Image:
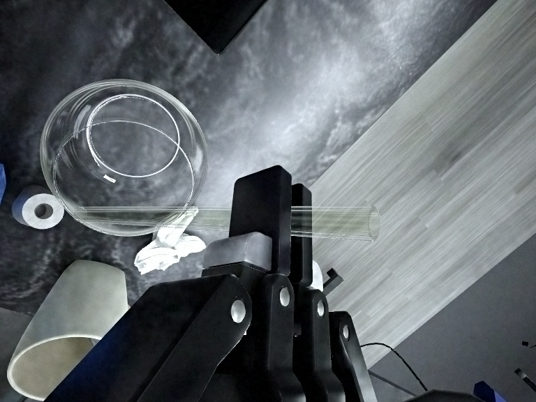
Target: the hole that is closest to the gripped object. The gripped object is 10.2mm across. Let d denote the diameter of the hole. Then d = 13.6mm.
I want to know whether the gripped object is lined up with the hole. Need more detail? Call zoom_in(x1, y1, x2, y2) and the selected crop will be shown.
zoom_in(20, 160, 140, 280)
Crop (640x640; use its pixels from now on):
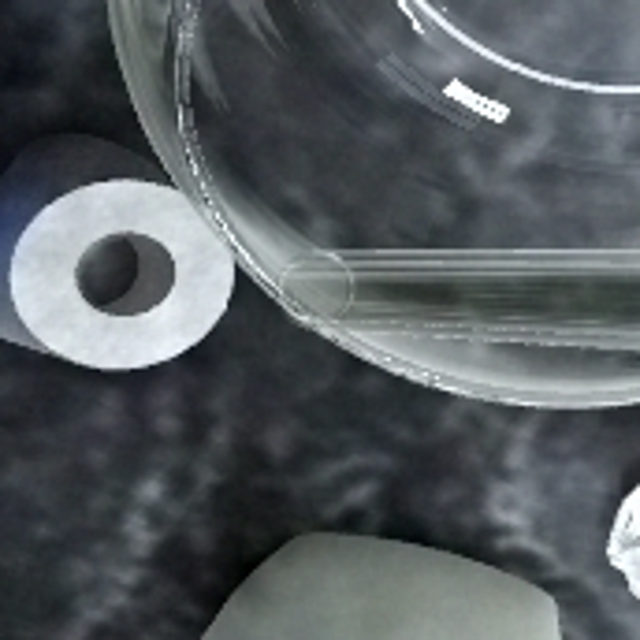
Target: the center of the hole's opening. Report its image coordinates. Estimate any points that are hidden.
[126, 274]
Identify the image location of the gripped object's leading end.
[315, 289]
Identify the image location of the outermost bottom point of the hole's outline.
[113, 315]
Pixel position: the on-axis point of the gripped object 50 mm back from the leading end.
[495, 295]
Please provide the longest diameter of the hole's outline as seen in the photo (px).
101 px
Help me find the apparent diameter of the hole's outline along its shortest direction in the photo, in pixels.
84 px
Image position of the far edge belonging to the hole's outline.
[174, 283]
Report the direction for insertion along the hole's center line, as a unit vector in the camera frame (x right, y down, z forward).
[-0.78, -0.05, 0.63]
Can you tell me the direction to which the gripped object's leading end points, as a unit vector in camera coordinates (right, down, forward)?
[-0.78, 0.01, 0.62]
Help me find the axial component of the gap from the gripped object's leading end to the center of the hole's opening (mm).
74.4 mm
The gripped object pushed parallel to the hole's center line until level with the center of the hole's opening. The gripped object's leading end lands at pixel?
[129, 255]
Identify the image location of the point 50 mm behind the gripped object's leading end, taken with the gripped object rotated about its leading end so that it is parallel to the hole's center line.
[491, 322]
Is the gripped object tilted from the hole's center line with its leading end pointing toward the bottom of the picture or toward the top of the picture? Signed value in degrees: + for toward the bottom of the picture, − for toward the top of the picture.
+3.5
